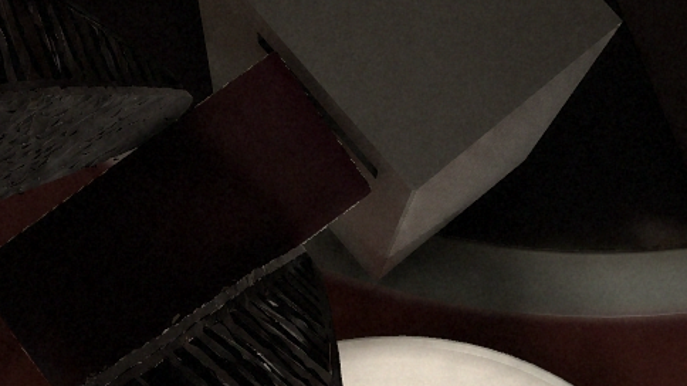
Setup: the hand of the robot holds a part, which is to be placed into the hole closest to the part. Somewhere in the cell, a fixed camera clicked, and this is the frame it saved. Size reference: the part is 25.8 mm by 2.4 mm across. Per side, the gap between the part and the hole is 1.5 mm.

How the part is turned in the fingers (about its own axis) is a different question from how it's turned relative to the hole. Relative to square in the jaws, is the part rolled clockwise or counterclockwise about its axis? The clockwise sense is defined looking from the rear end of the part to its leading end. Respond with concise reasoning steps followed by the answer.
Across its leading end, its midline runs from (274,50) to (373,190)
Square in the fingers, that would run from (272,54) to (376,188)
So it's rolled about 11° clockwise
=> Clockwise

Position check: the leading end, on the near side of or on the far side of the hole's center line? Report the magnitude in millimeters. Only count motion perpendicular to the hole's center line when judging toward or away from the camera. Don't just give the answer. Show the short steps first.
Leading end at (324,121), hole at (316,105)
Gap along the axis ≈ 1.7 mm
Pushed straight in, it lands at (332,114)
Its miss has a component of 7.3 px to the near side
Scale that way ≈ 1.35 px/mm
Offset = 7.3 / 1.35 = 5.4 mm
=> 5.4 mm to the near side

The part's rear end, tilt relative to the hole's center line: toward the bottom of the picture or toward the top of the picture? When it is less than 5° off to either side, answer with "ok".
ok

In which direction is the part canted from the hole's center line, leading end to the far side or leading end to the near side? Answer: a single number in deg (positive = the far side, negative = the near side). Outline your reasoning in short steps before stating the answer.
If it were straight, the part would be seen about 79° from end-on
It's seen about 74° from end-on
Its rear end leans 79 - 74 = 5° to the near side, so its leading end points to the far side
=> +5

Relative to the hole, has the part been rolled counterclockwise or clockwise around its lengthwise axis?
Clockwise

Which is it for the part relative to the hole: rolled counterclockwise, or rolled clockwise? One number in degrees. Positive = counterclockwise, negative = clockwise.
-14
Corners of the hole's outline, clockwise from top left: (257,31), (378,171), (375,179), (257,42)
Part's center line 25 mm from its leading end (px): (190,217)
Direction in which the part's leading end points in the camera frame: [0.79, -0.58, 0.20]
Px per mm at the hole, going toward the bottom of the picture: 6.5
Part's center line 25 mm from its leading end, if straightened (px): (194,225)
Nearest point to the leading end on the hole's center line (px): (308,112)
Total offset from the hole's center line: 6.0 mm
